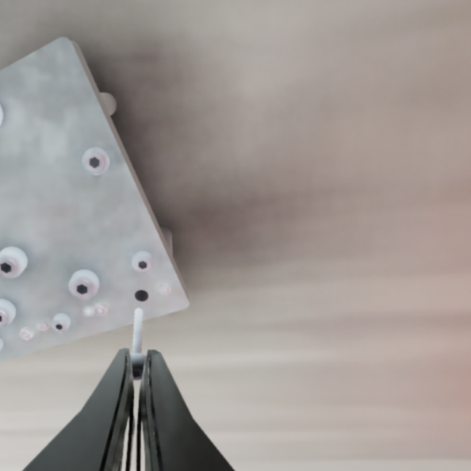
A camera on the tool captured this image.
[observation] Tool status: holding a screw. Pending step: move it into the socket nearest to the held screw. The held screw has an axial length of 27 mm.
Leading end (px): (138, 310)
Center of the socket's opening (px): (141, 295)
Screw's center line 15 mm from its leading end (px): (137, 341)
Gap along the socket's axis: 15 mm
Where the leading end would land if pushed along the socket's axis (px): (141, 287)
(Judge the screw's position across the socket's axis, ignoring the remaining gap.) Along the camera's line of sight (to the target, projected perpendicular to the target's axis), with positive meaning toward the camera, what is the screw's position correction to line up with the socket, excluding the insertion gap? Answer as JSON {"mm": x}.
{"mm": -4}
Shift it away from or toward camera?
Away
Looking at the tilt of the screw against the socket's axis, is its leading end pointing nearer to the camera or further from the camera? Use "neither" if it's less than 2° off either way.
Nearer
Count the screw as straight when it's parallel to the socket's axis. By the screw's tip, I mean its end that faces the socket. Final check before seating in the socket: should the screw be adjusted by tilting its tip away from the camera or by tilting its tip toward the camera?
It should be adjusted by tilting its tip 5° away from the camera.
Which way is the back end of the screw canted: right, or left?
It's canted right.
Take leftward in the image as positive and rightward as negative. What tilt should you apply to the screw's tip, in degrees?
-3°
